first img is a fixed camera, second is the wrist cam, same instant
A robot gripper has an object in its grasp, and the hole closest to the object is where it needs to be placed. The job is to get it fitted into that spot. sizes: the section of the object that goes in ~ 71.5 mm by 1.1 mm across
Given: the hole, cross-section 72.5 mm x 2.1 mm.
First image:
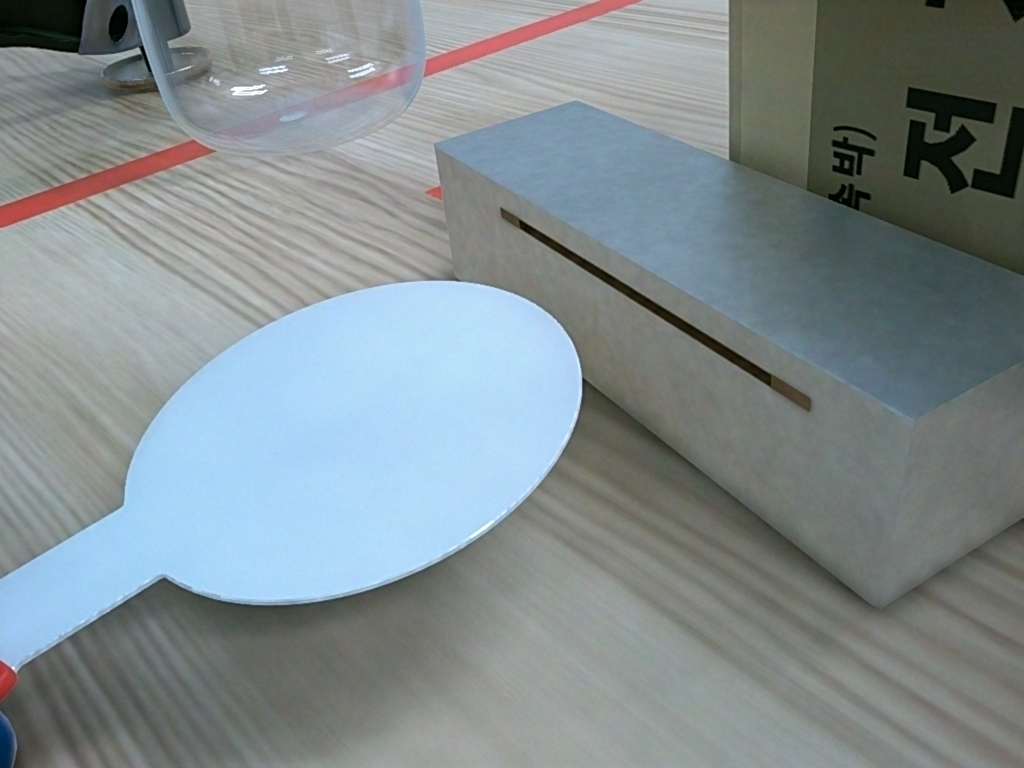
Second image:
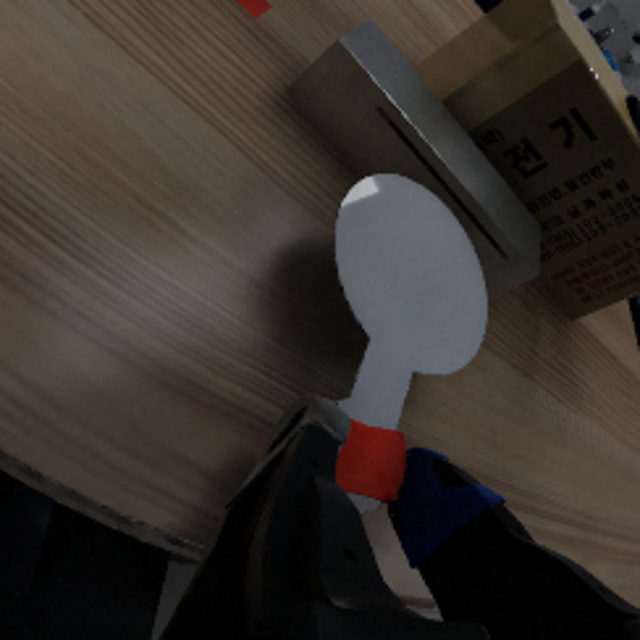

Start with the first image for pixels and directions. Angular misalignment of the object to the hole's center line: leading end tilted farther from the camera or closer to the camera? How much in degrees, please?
Farther, 0.8°

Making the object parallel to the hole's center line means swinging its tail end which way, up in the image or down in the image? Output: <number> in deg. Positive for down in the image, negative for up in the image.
-8.8

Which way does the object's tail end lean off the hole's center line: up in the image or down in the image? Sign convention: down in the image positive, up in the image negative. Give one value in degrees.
8.8

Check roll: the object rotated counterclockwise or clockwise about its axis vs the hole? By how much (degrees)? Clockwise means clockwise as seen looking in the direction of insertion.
Counterclockwise, 0.4°
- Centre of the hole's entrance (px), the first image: [624, 289]
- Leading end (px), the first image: [532, 304]
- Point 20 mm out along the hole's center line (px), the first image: [527, 327]
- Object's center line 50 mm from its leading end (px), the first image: [270, 462]
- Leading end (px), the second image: [442, 202]
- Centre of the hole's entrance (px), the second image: [446, 187]
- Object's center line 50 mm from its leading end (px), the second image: [409, 302]
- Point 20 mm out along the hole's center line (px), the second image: [437, 212]
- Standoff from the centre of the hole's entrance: 17.8 mm
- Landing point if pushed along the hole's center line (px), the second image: [449, 181]
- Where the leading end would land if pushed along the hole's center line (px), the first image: [618, 270]
